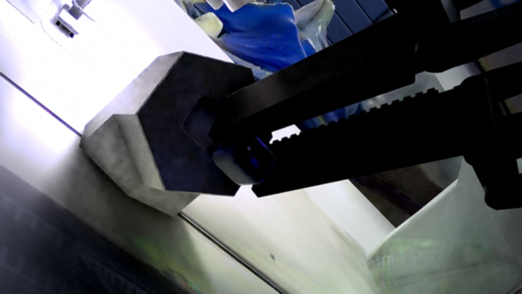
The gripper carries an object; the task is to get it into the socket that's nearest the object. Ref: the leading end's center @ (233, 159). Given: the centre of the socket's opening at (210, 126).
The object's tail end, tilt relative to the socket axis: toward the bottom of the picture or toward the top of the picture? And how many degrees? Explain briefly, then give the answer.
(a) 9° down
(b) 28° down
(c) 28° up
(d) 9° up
Leading end at (233, 159)
10 mm back along its center line: (248, 157)
If it were straight, that would be at (247, 161)
The difference has a component of 4.4 px toward the top of the picture
At about 2.82 px/mm, that's 4.4 / 2.82 = 1.6 mm
Its tail end leans asin(1.6 / 10) = 9° that way, so its leading end points toward the bottom of the picture
So: d
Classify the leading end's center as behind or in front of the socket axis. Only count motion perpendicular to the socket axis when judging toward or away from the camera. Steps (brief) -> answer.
Leading end at (233, 159), socket at (210, 126)
Gap along the axis ≈ 13.8 mm
Pushed straight in, it lands at (215, 157)
Its miss has a component of 7.6 px away from the viewer
Scale that way ≈ 2.25 px/mm
Offset = 7.6 / 2.25 = 3.4 mm
So: Behind
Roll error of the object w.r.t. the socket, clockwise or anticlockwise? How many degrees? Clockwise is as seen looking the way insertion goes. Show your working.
Across its leading end, its midline runs from (217, 144) to (248, 174)
Matched to the socket, that would run from (216, 146) to (248, 173)
So it's rolled about 5° clockwise
So: 5° clockwise
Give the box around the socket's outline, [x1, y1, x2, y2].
[178, 91, 240, 160]
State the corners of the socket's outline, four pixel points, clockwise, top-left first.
(204, 91), (240, 125), (216, 160), (178, 127)
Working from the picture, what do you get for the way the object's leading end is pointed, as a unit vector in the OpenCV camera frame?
[-0.59, 0.10, 0.80]
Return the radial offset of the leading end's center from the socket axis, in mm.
12.2
